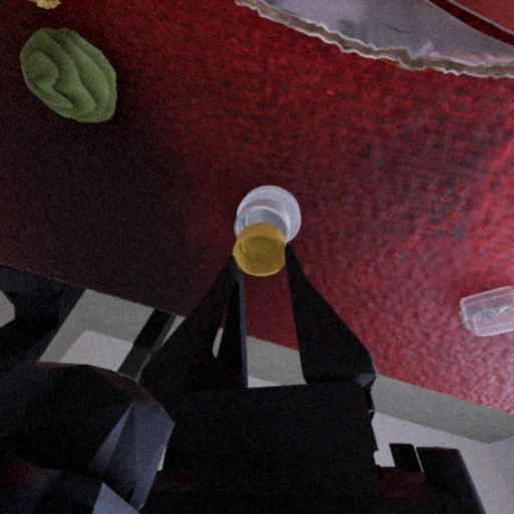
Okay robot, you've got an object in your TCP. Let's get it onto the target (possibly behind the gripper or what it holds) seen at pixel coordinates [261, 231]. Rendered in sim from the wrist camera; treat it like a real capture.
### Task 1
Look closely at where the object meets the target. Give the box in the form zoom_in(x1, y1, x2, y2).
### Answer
zoom_in(210, 180, 320, 290)
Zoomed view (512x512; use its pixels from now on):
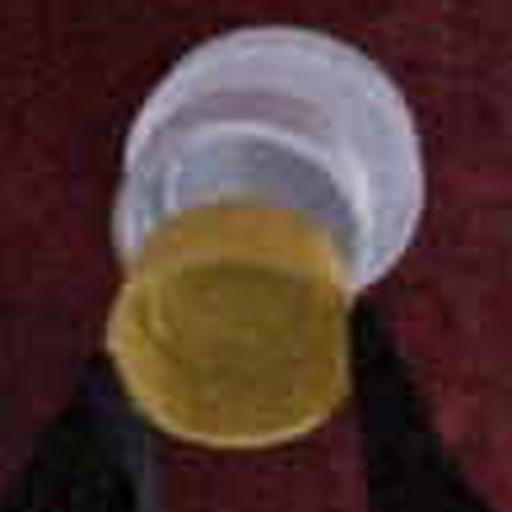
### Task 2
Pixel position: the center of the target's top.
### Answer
[239, 241]
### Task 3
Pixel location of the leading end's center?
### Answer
[237, 292]
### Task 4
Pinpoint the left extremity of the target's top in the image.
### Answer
[112, 209]
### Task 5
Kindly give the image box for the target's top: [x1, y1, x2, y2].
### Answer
[113, 121, 370, 344]
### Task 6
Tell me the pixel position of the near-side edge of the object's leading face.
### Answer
[260, 197]
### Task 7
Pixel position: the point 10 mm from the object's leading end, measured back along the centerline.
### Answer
[234, 339]
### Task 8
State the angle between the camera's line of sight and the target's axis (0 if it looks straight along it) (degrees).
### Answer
32.9
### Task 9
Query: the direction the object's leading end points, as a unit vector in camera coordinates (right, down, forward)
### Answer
[0.05, -0.64, 0.77]
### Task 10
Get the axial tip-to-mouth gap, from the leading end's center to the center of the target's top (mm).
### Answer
4.8
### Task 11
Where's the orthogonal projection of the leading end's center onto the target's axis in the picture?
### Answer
[234, 261]
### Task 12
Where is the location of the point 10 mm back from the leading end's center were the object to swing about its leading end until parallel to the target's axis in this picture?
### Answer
[226, 337]
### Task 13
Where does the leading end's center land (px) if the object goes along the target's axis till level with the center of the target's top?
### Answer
[241, 272]
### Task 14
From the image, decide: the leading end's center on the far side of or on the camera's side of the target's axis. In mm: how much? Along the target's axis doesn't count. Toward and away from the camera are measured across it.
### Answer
4.8 mm to the far side
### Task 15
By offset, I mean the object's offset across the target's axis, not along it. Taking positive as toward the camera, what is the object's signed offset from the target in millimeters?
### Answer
-4.8 mm
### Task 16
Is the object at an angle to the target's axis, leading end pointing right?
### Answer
no
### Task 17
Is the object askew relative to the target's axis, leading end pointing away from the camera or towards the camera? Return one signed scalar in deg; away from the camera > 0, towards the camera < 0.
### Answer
-0.1
